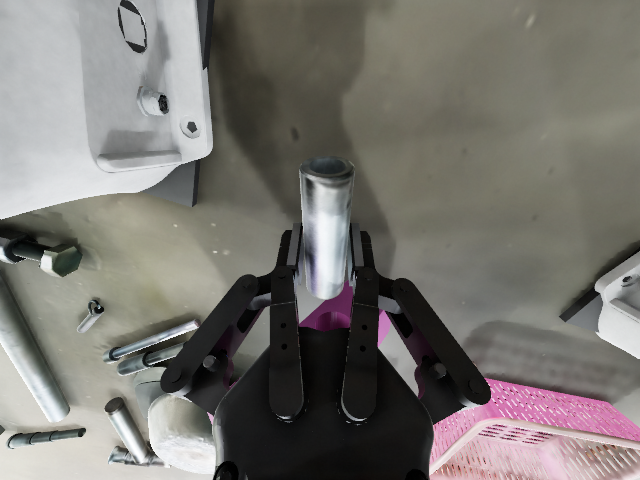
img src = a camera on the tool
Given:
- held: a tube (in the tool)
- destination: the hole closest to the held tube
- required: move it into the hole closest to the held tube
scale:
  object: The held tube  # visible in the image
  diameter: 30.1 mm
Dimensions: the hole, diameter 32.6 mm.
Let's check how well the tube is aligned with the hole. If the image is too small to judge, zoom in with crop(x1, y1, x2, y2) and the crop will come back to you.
crop(220, 110, 500, 390)
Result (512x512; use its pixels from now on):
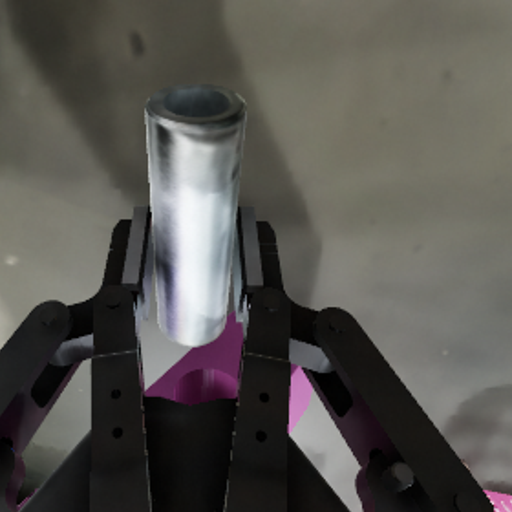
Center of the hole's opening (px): (208, 394)
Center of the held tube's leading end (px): (191, 319)
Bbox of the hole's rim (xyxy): [173, 368, 244, 425]
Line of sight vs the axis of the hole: 41 degrees
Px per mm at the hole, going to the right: 2.2
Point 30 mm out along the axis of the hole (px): (211, 345)
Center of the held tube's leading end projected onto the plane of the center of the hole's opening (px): (190, 375)
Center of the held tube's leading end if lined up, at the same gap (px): (211, 338)
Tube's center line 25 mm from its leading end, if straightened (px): (193, 272)
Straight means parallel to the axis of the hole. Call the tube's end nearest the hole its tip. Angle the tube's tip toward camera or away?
toward
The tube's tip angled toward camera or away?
away
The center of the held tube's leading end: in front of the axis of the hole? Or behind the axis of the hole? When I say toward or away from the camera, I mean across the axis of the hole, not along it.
Behind
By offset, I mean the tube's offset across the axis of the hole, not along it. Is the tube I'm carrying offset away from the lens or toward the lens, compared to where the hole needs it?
It's offset away from the lens.
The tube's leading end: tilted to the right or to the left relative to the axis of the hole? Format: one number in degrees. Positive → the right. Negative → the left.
0
